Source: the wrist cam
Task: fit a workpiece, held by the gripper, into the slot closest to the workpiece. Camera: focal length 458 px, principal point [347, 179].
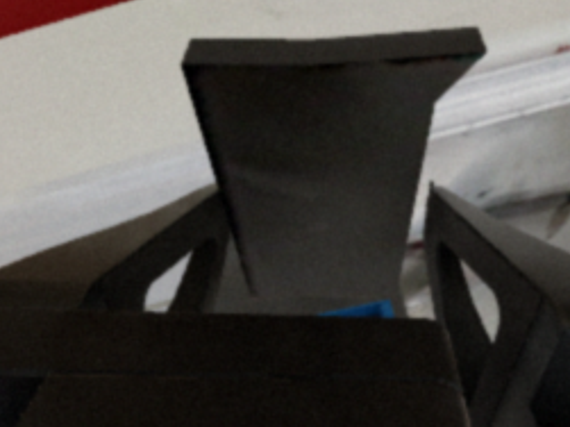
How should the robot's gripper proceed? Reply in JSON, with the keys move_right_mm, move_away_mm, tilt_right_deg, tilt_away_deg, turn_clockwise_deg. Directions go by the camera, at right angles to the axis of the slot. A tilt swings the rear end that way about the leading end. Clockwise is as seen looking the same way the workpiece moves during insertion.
{"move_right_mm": -1.8, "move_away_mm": 8.0, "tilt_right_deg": -1, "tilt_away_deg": -4, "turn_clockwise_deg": -11}
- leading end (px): [324, 286]
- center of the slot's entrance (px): [327, 329]
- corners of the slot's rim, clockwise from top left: [267, 327], [380, 303], [388, 332], [270, 358]
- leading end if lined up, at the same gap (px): [316, 268]
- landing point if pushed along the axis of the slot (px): [333, 345]
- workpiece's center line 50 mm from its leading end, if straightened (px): [311, 209]
